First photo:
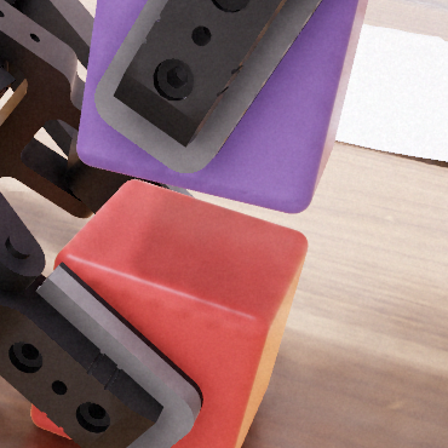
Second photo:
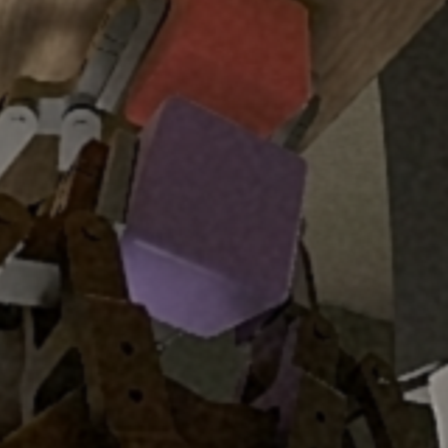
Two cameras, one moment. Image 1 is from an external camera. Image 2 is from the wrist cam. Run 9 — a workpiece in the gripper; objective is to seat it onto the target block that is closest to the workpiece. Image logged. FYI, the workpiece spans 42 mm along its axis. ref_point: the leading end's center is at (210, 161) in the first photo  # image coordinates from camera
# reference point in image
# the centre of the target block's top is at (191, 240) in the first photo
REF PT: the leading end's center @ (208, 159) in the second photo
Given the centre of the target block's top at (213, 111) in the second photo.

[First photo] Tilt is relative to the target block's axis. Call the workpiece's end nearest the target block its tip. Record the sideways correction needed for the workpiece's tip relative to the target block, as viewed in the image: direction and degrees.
Left, 2°

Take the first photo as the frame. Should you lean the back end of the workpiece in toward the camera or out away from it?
toward

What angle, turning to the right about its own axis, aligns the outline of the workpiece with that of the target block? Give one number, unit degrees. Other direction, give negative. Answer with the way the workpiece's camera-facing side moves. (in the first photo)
-3
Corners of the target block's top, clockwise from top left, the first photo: (130, 173), (311, 230), (265, 322), (55, 251)
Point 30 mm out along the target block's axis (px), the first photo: (223, 98)
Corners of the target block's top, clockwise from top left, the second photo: (186, 41), (311, 102), (234, 168), (122, 121)
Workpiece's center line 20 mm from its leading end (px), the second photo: (192, 221)
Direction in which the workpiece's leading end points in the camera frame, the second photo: [0.24, -0.82, 0.51]
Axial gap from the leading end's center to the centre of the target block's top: 17.3 mm
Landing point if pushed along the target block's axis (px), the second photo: (213, 111)
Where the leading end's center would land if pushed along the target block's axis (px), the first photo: (191, 240)

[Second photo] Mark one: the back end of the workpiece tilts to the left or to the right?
left

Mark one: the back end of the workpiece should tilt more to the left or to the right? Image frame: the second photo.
right
